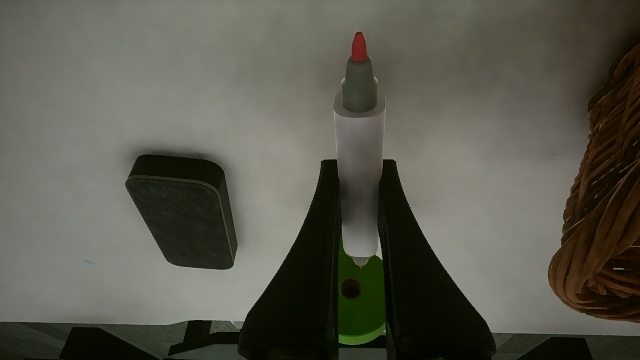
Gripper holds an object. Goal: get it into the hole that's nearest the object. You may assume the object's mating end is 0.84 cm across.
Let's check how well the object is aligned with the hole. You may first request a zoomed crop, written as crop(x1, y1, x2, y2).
crop(310, 210, 410, 310)
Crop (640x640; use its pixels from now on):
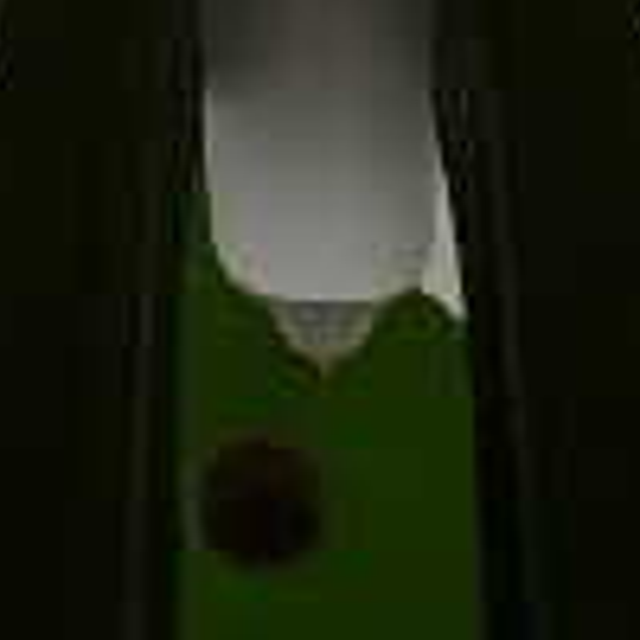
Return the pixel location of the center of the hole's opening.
(260, 502)
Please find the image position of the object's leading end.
(325, 371)
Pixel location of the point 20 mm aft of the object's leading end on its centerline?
(324, 232)
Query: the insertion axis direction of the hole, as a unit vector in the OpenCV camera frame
[0.09, 0.61, 0.79]
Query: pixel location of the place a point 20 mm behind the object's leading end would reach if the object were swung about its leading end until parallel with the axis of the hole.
(325, 256)
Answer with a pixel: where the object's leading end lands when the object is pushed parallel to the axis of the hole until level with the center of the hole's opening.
(324, 476)
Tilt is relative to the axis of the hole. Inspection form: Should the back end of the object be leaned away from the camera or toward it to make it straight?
The back end should be leaned 6° toward the camera.
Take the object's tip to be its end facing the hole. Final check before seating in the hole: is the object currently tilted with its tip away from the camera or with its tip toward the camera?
It is tilted with its tip 6° toward the camera.
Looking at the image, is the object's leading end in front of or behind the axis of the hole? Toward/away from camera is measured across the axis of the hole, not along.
Behind
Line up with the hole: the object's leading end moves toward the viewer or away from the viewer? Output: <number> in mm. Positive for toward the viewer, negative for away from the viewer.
2
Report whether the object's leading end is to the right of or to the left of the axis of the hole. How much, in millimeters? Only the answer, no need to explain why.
Right, 6 mm
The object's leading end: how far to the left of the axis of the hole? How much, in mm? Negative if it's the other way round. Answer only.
-6
